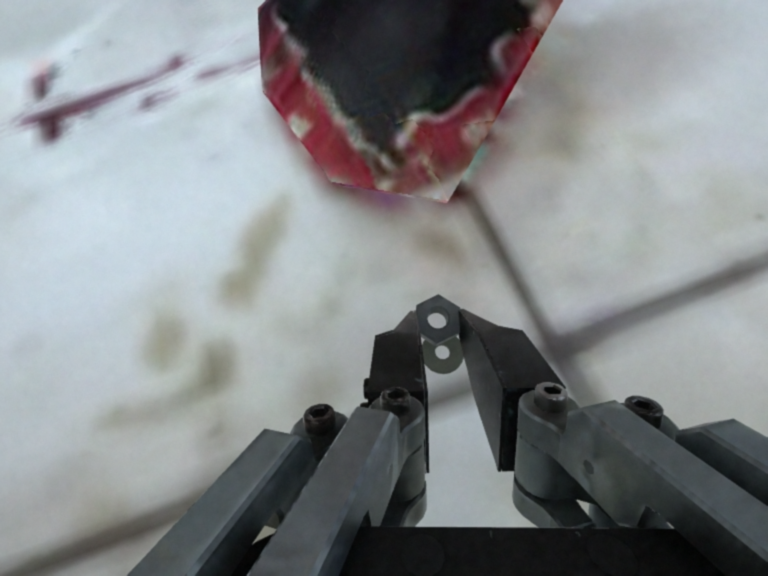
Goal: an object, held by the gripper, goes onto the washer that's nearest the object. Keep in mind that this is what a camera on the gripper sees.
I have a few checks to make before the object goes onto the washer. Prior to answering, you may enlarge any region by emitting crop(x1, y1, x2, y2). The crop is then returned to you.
crop(350, 270, 490, 410)
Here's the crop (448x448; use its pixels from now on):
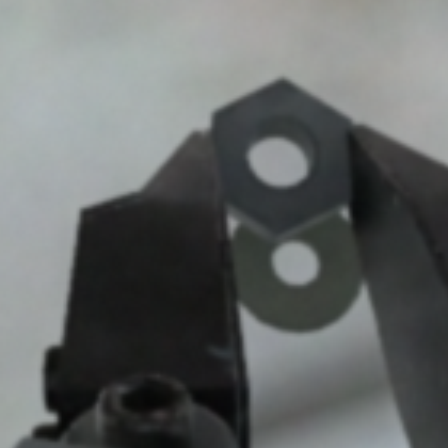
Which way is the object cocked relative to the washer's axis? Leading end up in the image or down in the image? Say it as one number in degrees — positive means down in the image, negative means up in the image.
-3.7
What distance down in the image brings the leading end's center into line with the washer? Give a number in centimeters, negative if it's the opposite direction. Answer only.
0.88
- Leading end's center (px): (275, 169)
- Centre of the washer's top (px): (296, 261)
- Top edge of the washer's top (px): (292, 193)
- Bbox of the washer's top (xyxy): [227, 194, 366, 331]
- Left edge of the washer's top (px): (227, 261)
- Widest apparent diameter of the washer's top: 140 px
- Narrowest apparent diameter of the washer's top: 133 px
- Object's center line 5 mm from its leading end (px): (279, 159)
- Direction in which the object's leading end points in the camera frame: [0.06, 0.30, 0.95]
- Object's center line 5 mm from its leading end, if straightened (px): (279, 156)
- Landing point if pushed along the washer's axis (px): (270, 187)
